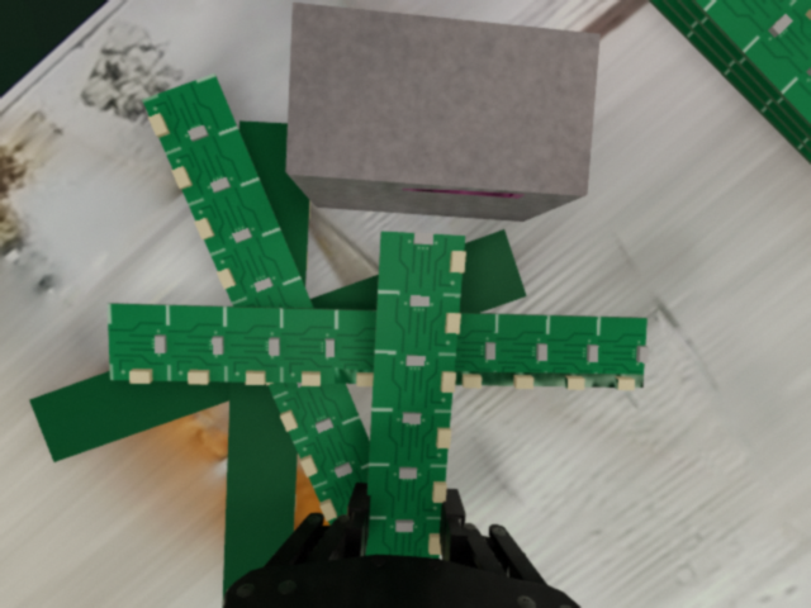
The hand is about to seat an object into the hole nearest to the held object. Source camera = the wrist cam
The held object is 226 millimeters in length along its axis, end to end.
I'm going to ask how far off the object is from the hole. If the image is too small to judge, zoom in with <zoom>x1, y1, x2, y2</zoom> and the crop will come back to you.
<zoom>260, 160, 680, 580</zoom>
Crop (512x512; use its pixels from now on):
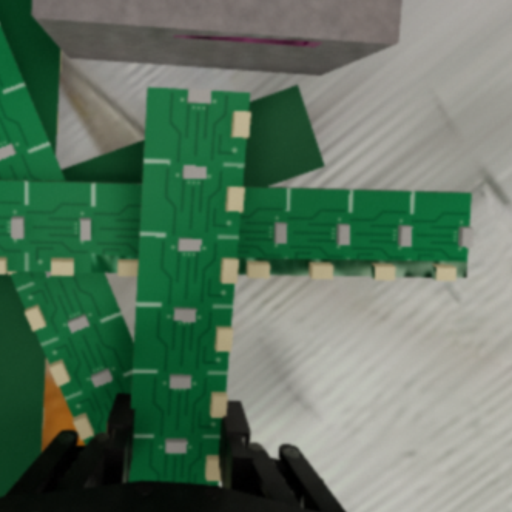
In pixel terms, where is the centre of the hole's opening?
(247, 39)
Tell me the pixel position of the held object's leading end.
(199, 89)
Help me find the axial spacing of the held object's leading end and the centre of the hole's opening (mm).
11.5 mm
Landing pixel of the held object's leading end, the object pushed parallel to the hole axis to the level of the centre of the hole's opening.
(201, 49)
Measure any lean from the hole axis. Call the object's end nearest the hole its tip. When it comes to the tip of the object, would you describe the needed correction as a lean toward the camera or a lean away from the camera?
Away
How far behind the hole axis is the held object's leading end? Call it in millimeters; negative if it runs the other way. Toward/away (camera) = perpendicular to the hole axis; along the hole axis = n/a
14.7
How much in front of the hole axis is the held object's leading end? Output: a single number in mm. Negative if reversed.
-14.7
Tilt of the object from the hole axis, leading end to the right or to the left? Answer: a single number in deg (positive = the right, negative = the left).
0
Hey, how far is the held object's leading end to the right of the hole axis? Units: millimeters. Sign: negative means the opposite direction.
-12.4
